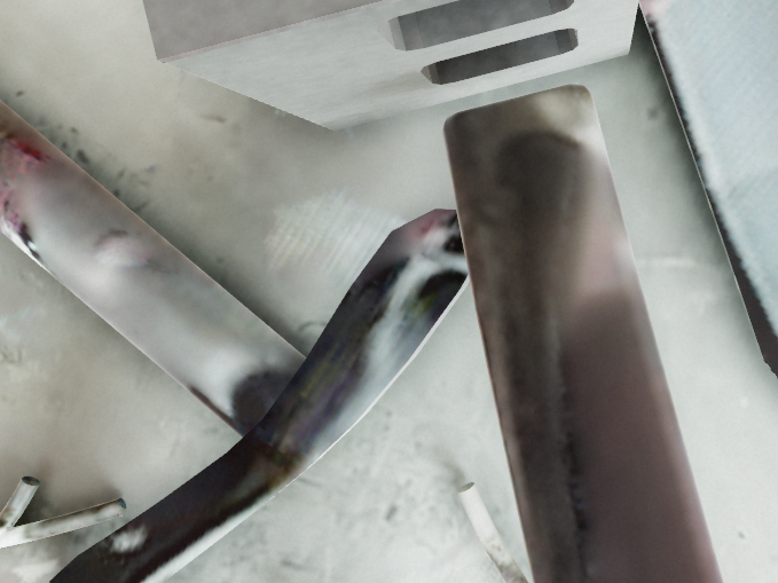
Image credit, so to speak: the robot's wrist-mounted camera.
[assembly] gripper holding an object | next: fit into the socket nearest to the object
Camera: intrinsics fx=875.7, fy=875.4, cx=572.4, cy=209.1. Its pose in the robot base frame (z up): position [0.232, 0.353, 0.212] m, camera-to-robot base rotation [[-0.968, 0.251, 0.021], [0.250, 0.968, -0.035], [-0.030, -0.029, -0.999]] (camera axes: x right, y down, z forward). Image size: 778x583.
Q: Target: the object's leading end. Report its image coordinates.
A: (518, 115)

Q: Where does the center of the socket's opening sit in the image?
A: (502, 57)

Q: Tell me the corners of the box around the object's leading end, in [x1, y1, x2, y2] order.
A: [437, 74, 590, 152]

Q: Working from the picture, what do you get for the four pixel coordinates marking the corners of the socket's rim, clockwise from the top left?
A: (415, 67), (577, 24), (579, 49), (436, 87)

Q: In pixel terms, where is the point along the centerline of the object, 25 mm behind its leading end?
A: (546, 228)

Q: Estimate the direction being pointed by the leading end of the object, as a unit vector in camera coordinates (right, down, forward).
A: [-0.24, -0.91, 0.33]

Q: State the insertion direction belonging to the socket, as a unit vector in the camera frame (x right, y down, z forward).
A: [-0.25, -0.97, 0.04]

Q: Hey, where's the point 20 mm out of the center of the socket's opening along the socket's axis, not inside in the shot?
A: (526, 150)

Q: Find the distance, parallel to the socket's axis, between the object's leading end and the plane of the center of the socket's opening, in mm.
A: 12.9 mm

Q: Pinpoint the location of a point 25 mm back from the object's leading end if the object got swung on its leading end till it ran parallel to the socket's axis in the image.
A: (548, 233)

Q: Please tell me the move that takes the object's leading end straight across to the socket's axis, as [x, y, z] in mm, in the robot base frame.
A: [0.3, 0.0, -2.1]

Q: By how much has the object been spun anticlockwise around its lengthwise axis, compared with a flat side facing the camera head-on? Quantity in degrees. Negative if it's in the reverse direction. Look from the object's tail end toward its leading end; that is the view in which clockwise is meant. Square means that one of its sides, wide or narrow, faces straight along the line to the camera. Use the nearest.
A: 0

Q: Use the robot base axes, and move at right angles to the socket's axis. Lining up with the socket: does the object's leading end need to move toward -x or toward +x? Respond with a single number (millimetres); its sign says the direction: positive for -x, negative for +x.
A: -0.3

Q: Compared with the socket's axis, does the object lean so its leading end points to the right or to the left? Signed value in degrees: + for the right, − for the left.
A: 0

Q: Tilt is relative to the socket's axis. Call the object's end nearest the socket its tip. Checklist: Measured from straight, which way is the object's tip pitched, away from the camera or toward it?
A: The tip is pitched 17° away from the camera.

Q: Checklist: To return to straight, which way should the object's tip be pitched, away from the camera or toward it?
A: The tip should be pitched 17° toward the camera.

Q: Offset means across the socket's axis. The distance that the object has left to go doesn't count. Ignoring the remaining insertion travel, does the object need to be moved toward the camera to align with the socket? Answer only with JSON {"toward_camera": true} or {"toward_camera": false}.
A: {"toward_camera": false}

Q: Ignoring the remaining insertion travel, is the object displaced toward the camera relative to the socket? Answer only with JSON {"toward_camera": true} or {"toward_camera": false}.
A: {"toward_camera": true}

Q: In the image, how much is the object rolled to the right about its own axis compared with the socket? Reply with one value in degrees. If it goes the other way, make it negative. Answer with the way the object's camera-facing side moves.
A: 3

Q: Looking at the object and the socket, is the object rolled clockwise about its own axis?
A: yes

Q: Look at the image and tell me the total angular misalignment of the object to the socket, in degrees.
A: 17
